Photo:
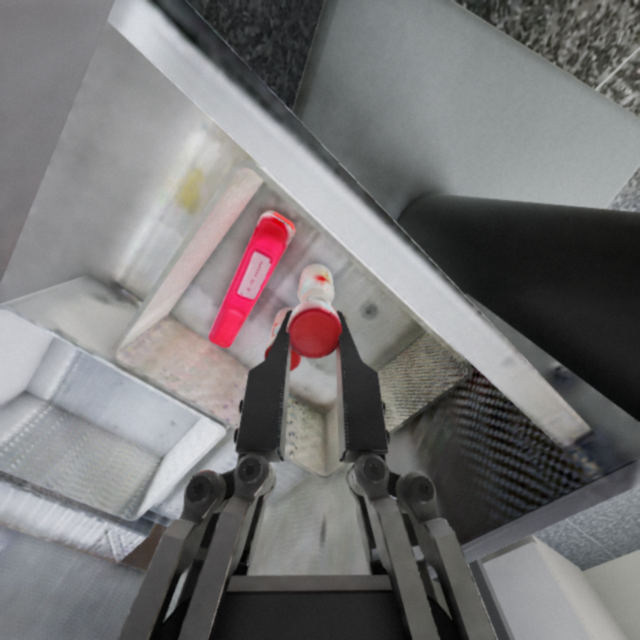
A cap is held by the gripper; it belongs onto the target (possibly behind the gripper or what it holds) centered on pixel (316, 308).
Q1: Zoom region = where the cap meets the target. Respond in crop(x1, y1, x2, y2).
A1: crop(250, 240, 380, 370)
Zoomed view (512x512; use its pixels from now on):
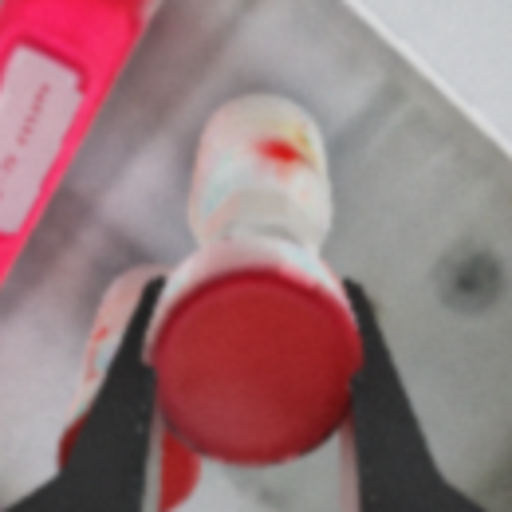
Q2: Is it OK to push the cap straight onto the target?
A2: Not yet. Tilt the cap's rear end 9.2 deg away from the camera, pivoting on its leading end. Move the cap 7 mm away from the camera. Then push it straight on.
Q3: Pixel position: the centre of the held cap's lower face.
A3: [253, 332]
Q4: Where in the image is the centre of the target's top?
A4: [260, 268]
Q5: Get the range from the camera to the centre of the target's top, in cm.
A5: 15.8 cm
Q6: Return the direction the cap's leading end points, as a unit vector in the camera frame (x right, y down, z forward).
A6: [-0.02, -0.30, 0.95]
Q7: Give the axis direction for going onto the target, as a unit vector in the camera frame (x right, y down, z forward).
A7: [-0.01, -0.45, 0.90]
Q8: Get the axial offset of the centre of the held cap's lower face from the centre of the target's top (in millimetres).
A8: 34
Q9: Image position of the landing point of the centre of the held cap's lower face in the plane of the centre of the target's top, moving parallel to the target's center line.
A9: [256, 221]
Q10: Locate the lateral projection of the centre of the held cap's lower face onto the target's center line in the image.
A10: [258, 388]
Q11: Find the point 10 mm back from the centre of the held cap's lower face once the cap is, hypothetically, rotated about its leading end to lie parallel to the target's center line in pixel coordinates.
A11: [252, 375]
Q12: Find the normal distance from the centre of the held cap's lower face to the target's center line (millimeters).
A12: 7
